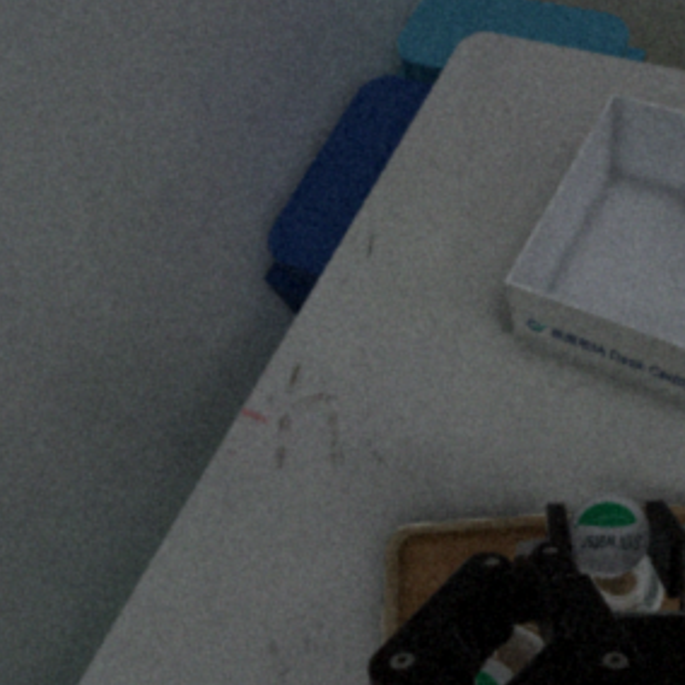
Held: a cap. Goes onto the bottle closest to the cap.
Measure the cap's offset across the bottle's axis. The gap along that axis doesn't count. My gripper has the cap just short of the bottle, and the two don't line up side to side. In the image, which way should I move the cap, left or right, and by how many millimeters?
Right, 5.6 mm

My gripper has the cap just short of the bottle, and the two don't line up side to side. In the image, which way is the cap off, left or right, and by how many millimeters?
Left, 5.6 mm

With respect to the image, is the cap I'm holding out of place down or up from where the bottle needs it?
up
